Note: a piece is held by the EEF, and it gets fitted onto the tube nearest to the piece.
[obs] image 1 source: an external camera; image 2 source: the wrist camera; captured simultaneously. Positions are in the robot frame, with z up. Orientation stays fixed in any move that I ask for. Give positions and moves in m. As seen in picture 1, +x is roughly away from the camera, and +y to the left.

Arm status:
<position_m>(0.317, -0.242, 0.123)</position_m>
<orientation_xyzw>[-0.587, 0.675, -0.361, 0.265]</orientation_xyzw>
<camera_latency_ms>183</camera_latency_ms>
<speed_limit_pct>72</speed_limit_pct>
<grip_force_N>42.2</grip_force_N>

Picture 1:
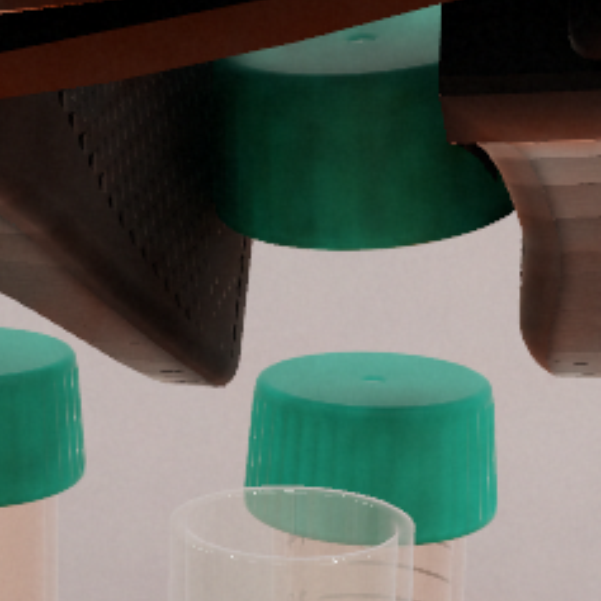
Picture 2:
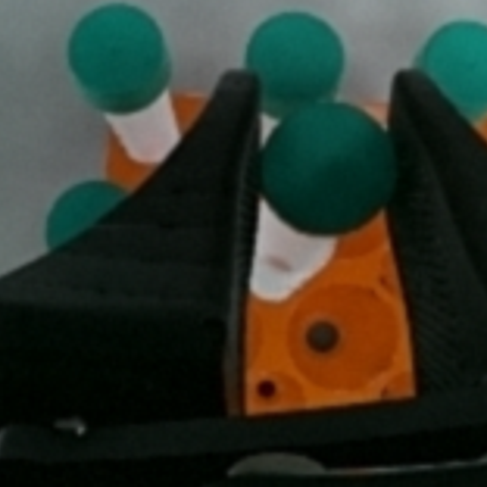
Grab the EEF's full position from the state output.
(0.317, -0.242, 0.123)

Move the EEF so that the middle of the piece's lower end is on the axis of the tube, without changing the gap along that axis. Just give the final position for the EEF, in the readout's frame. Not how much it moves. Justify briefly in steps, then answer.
Now at (0.317, -0.242, 0.123)
Move by (-0.006, 0.005, 0.000)
x: 0.317 - 0.006 = 0.311
y: -0.242 + 0.005 = -0.237
z: 0.123 + 0.000 = 0.123
Final answer: (0.311, -0.237, 0.123)

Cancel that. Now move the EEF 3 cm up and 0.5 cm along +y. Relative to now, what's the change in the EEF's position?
(0.000, 0.005, 0.030)
